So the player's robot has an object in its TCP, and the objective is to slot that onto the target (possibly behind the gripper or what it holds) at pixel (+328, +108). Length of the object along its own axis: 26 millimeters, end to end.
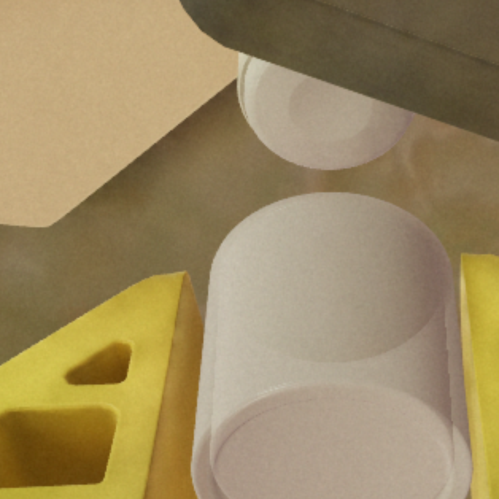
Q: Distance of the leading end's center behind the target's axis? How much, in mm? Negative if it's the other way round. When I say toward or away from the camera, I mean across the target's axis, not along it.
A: 1.6

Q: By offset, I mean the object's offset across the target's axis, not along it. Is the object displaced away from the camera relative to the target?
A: Yes

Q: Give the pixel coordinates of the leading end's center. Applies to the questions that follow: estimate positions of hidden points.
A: (331, 283)

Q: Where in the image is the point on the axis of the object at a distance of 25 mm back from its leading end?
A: (331, 469)

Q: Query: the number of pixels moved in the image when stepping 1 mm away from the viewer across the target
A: 6.9

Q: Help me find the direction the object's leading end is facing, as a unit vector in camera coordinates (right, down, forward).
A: [0.01, -0.69, 0.72]

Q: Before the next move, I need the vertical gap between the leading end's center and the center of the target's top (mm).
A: 29.2 mm

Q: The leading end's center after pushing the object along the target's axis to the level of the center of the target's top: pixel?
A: (332, 119)

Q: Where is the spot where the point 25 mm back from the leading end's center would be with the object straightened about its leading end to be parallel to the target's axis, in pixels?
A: (330, 467)
